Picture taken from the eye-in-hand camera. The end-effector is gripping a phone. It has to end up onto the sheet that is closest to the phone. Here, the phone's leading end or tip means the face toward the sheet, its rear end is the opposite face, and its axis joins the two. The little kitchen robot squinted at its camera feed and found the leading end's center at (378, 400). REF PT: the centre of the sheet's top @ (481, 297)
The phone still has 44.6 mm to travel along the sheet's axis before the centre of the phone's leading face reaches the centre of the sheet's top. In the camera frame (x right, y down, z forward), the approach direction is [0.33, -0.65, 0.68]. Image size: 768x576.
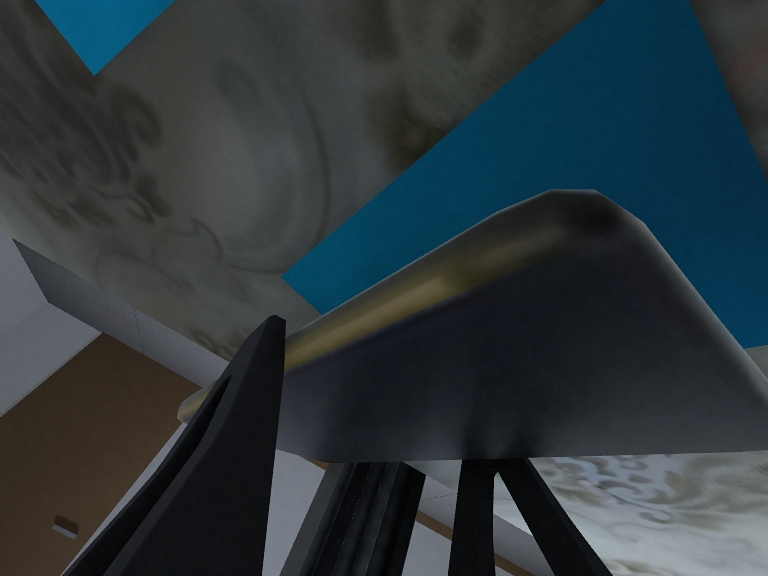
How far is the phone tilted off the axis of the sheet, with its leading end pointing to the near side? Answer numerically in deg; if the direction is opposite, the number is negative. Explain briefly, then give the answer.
Leading end at (378, 400)
10 mm back along its center line: (373, 434)
If it were straight, that would be at (367, 430)
The difference has a component of 2.3 px to the far side
At about 1.37 px/mm, that's 2.3 / 1.37 = 1.7 mm
Its rear end leans asin(1.7 / 10) = 10° that way, so its leading end points to the near side
Final answer: +10

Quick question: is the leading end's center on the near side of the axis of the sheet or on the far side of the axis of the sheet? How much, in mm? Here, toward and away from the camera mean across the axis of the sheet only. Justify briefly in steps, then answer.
Leading end at (378, 400), sheet at (481, 297)
Gap along the axis ≈ 44.6 mm
Pushed straight on, it lands at (416, 304)
Its miss has a component of 25.7 px to the far side
Scale that way ≈ 1.84 px/mm
Offset = 25.7 / 1.84 = 14.0 mm
Final answer: 14.0 mm to the far side

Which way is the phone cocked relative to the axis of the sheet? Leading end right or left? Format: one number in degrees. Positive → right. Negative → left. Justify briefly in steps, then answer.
Leading end at (378, 400)
10 mm back along its center line: (373, 434)
If it were straight, that would be at (367, 430)
The difference has a component of 6.9 px right
At about 3.36 px/mm, that's 6.9 / 3.36 = 2.1 mm
Its rear end leans asin(2.1 / 10) = 12° that way, so its leading end points left
Final answer: -12

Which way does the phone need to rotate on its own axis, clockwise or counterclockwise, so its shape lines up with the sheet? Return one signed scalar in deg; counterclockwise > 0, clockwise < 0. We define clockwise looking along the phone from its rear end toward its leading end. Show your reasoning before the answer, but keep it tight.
Across its leading end, its midline runs from (257, 350) to (463, 435)
Matched to the sheet, that would run from (259, 350) to (461, 436)
So it's rolled about 1° counterclockwise
Final answer: -1
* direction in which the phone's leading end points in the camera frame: [0.14, -0.80, 0.58]
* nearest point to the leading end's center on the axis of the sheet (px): (458, 405)
